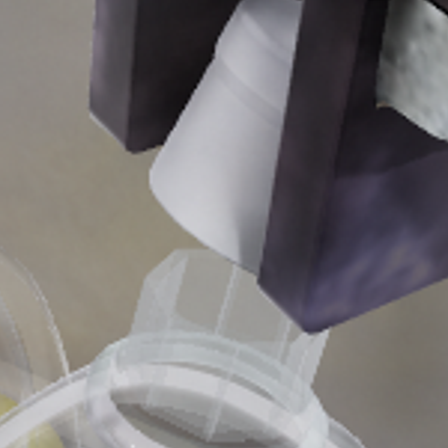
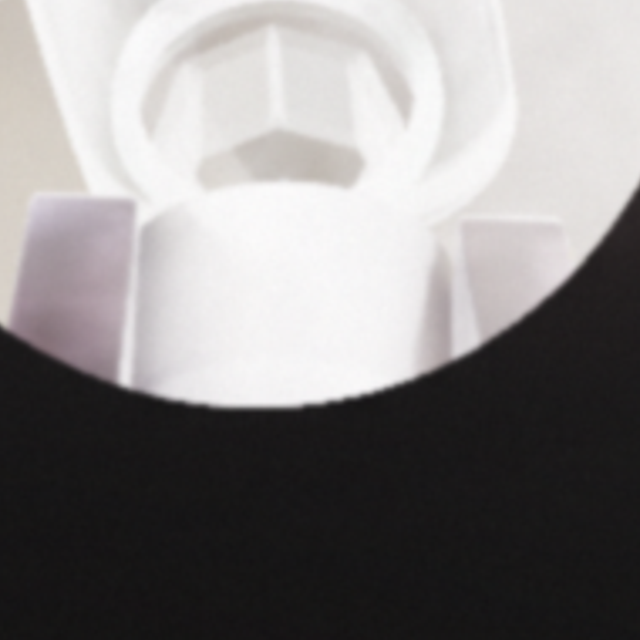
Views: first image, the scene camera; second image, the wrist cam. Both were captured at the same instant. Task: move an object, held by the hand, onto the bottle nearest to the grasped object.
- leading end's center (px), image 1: [259, 230]
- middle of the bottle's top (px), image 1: [239, 298]
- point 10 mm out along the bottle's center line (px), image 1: [265, 210]
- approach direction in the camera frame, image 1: [-0.19, 0.79, 0.58]
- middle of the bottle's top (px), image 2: [283, 218]
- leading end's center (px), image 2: [284, 285]
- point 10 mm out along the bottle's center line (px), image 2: [288, 307]
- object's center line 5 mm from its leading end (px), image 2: [283, 346]
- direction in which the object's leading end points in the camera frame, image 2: [0.01, -0.82, 0.57]
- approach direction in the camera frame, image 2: [-0.02, -0.63, 0.77]
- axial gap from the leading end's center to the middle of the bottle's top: 8 mm
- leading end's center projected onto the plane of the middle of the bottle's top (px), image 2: [280, 214]
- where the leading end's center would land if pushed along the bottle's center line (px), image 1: [238, 300]
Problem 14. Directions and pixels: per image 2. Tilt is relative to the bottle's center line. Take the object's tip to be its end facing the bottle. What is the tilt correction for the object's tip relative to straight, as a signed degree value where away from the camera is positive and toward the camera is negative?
+16°
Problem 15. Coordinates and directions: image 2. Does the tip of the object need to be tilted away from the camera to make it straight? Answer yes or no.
yes
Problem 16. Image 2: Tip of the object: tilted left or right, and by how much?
Right by 3°
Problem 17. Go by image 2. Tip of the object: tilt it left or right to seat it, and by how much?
Left by 3°
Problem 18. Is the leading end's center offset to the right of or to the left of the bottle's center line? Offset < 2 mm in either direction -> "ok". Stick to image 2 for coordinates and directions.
ok
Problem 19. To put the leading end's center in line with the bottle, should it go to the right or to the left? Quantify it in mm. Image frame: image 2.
0 mm
